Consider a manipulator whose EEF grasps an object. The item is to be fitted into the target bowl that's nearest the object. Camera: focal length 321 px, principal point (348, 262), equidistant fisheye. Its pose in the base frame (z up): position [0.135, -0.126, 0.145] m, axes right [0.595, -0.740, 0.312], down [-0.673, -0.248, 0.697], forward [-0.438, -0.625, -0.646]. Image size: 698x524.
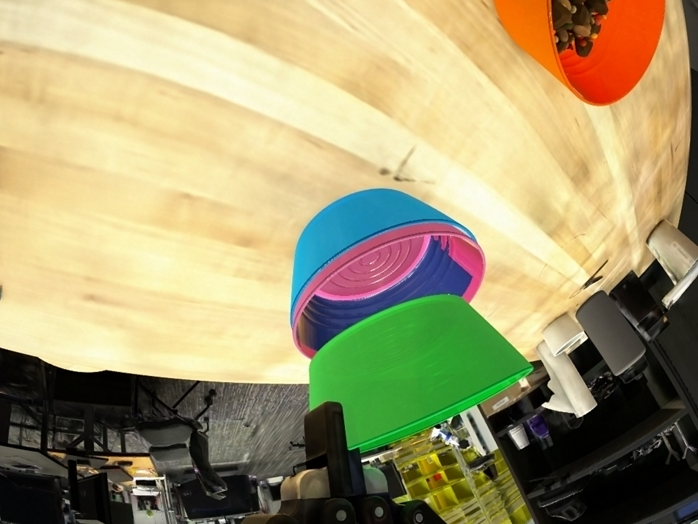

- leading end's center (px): (391, 341)
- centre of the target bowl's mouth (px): (396, 313)
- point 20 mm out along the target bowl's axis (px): (411, 342)
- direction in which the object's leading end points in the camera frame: [-0.32, -0.76, 0.57]
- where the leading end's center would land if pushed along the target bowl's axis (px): (381, 320)

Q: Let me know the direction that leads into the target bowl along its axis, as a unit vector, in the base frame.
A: [0.00, 0.00, -1.00]

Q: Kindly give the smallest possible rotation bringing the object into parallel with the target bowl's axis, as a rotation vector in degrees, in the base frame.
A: [-4, 4, 0]

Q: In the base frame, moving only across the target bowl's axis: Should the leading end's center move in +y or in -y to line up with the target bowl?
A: -y

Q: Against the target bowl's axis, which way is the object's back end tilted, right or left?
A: left

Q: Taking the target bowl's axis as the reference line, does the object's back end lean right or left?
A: left

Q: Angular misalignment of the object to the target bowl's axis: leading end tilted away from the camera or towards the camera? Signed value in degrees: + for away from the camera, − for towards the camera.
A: -6

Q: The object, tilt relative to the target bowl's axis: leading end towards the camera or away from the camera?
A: towards
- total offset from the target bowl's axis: 9.6 mm
